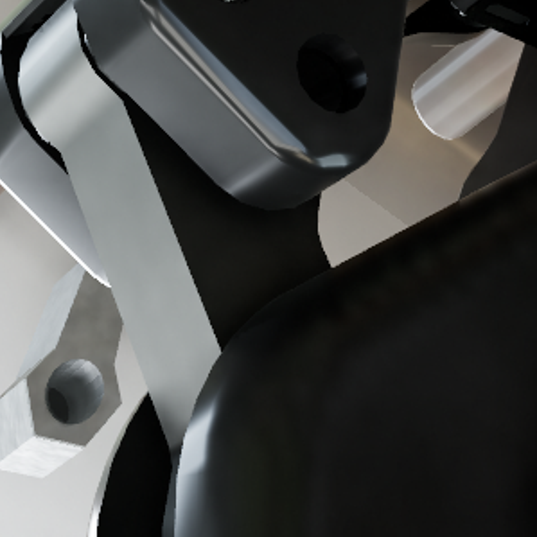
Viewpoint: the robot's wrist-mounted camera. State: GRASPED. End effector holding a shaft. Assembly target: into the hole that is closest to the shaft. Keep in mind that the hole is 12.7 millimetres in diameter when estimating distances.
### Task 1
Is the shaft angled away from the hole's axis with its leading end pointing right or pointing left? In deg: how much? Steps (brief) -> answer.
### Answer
Leading end at (437, 108)
10 mm back along its center line: (476, 76)
If it were straight, that would be at (472, 80)
The difference has a component of 4.6 px right
At about 5.33 px/mm, that's 4.6 / 5.33 = 0.9 mm
Its tail end leans asin(0.9 / 10) = 5° that way, so its leading end points left
Answer: left, 5 degrees
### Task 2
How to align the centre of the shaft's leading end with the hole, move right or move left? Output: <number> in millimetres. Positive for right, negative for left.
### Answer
-5.0
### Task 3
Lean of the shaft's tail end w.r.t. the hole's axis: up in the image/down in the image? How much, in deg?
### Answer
up, 7 degrees
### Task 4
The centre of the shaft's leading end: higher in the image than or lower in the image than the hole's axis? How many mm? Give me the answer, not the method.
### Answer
higher, 6.2 mm
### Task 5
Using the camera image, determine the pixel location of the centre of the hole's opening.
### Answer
(74, 391)
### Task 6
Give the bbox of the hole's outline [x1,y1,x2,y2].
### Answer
[45, 358, 103, 424]
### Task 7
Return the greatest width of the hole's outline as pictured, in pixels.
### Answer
67 px
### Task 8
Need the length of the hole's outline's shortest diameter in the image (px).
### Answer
57 px
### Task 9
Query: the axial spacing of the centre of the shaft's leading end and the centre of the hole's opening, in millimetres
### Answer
126.2 mm
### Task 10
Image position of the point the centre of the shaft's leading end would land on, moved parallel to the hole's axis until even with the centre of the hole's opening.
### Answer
(105, 367)
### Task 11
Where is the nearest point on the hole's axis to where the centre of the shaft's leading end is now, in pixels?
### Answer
(409, 130)
